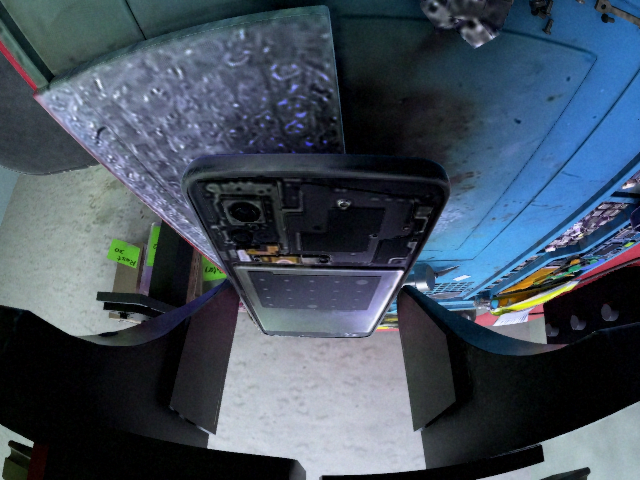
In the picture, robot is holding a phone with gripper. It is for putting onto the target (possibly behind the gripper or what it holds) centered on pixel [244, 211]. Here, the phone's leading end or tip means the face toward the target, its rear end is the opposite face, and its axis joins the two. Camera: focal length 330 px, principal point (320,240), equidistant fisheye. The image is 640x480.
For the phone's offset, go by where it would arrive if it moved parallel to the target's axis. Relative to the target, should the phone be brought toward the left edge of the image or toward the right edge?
It should be brought toward the left edge.
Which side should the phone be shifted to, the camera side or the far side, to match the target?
The camera side, 18 mm.
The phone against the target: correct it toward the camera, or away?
toward the camera
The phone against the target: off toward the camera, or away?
away
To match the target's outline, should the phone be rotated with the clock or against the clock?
against
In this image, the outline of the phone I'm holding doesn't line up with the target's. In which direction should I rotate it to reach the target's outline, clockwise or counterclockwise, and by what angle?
Counterclockwise, 7°.
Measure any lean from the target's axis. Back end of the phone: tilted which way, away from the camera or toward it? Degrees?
Toward the camera, 9°
